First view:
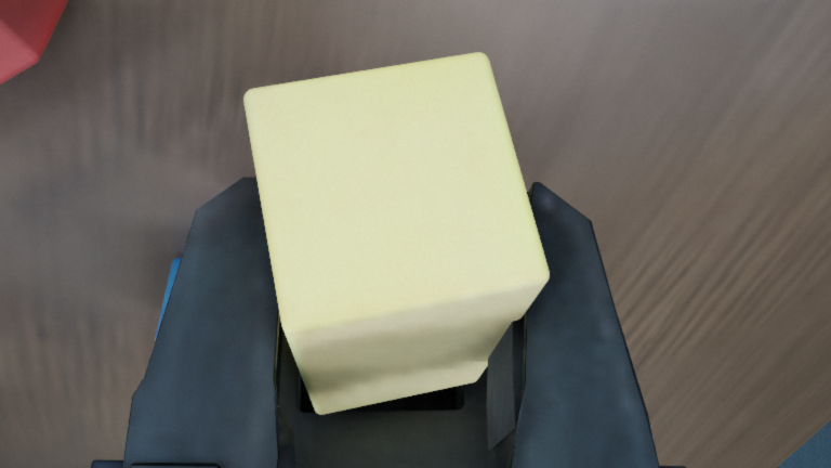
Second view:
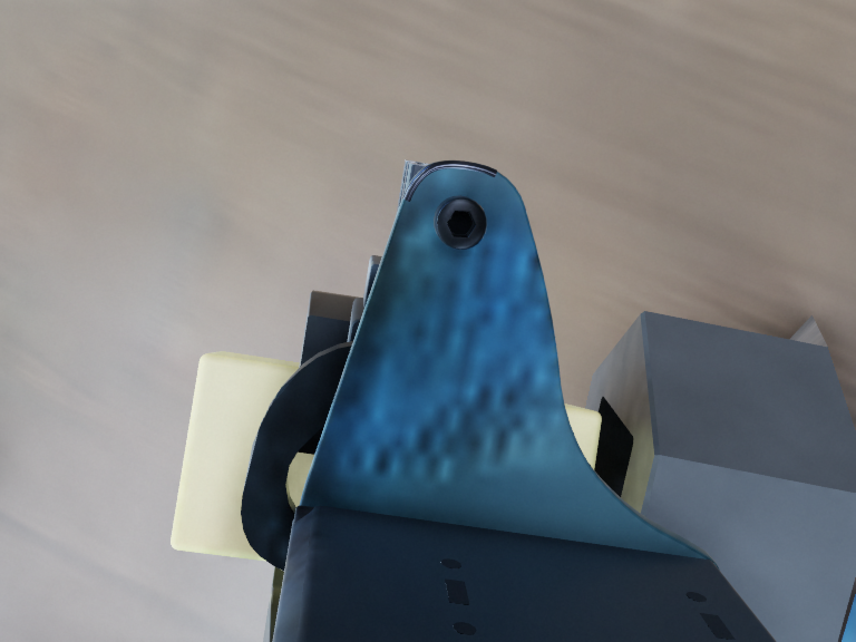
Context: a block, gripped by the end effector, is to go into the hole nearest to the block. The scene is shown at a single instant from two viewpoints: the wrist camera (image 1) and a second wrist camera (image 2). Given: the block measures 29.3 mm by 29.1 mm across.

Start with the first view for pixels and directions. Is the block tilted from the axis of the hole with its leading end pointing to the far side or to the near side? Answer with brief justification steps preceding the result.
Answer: Leading end at [381, 319]
50 mm back along its center line: [389, 218]
If it were straight, that would be at [398, 179]
The difference has a component of 38.1 px to the near side
At about 7.06 px/mm, that's 38.1 / 7.06 = 5.4 mm
Its tail end leans asin(5.4 / 50) = 6° that way, so its leading end points to the far side
So: far side
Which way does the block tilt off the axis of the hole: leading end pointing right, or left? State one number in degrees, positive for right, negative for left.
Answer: 1
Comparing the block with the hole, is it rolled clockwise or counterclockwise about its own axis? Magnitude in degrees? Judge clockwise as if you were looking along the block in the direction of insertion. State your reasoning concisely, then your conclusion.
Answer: Across its leading end, its midline runs from [301, 335] to [460, 303]
Matched to the hole, that would run from [300, 320] to [462, 317]
So it's rolled about 11° counterclockwise
So: 11° counterclockwise
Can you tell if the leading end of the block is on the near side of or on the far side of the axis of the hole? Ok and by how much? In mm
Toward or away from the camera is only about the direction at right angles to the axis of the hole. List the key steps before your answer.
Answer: The first view: leading end at [381, 319], hole at [380, 330]
The second view: leading end at [566, 492], hole at [597, 499]
Let g be the gap along the axis, d the offset away from the first view's camera, and s the offset to the right in the first view
s ≈ 0.1 mm
In the first view it looks 2.1 mm out along the axis: 0.34 g + 0.94 d = 2.1
In the second view it looks 5.2 mm out along the axis: 0.98 g + 0.2 d - 0.09 s = 5.2
Solving: g = 5.2 mm, d = 0.3 mm
So: 0.3 mm to the far side
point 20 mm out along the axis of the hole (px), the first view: [384, 289]
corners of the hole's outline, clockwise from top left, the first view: [300, 257], [455, 257], [464, 409], [296, 412]
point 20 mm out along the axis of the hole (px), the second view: [480, 476]
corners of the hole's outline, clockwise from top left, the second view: [602, 394], [634, 438], [591, 621], [566, 549]
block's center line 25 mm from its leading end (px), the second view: [419, 472]
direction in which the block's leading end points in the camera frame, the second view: [0.98, 0.15, 0.12]
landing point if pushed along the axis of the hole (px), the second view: [597, 498]
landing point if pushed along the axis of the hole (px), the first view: [380, 329]
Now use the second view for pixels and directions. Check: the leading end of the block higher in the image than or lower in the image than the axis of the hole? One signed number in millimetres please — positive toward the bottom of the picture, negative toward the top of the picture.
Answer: -0.2
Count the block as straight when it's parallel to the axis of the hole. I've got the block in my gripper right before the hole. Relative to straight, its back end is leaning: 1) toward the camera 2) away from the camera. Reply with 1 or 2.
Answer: 1
